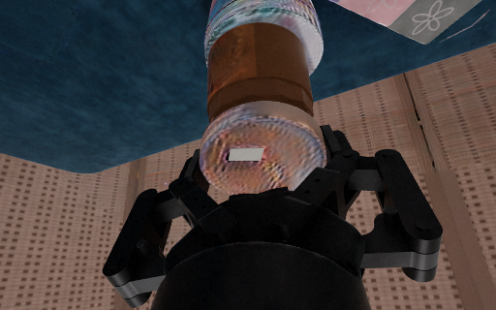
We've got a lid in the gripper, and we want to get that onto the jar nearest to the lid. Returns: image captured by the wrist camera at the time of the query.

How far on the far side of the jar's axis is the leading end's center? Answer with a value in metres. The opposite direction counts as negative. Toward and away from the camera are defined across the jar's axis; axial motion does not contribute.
-0.0043
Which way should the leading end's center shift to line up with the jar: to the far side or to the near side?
Far side
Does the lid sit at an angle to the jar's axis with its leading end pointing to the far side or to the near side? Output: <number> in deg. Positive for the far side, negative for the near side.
+18.3
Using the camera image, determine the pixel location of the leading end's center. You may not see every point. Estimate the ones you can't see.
(261, 149)
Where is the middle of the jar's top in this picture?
(260, 124)
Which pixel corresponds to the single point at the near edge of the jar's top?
(258, 93)
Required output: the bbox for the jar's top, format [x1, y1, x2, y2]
[209, 93, 313, 147]
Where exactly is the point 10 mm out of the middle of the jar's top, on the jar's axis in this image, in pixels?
(261, 136)
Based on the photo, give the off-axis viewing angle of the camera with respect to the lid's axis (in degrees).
46.7 degrees
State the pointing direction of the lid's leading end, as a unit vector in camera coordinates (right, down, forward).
[-0.01, -0.74, 0.67]
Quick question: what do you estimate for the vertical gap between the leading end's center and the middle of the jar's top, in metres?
0.0226 m
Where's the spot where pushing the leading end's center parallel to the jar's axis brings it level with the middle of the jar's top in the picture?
(260, 121)
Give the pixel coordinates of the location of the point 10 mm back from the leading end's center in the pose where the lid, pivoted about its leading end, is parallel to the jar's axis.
(262, 163)
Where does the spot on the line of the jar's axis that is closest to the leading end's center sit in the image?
(262, 152)
